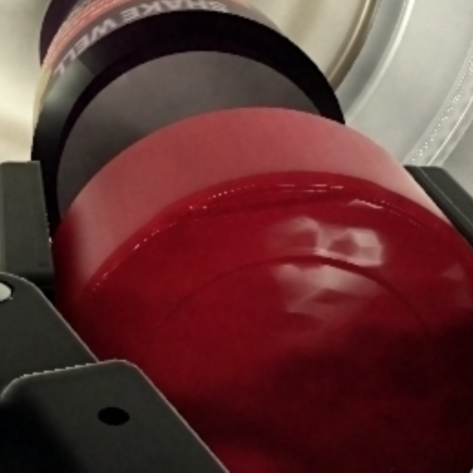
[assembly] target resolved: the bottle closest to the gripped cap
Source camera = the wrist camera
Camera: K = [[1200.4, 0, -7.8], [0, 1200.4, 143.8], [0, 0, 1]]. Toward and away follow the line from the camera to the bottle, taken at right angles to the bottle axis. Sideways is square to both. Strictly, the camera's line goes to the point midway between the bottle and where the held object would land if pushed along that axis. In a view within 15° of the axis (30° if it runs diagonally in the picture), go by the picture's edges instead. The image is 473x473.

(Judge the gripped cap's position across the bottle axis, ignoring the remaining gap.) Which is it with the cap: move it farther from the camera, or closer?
Move it closer to the camera, 3.0 mm.

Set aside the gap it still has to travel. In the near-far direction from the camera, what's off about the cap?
It's too far from the camera.

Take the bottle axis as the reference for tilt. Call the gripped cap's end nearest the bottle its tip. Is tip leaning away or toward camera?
toward

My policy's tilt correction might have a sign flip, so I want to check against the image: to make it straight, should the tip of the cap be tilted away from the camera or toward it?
The tip should be tilted away from the camera.

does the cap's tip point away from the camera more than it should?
no
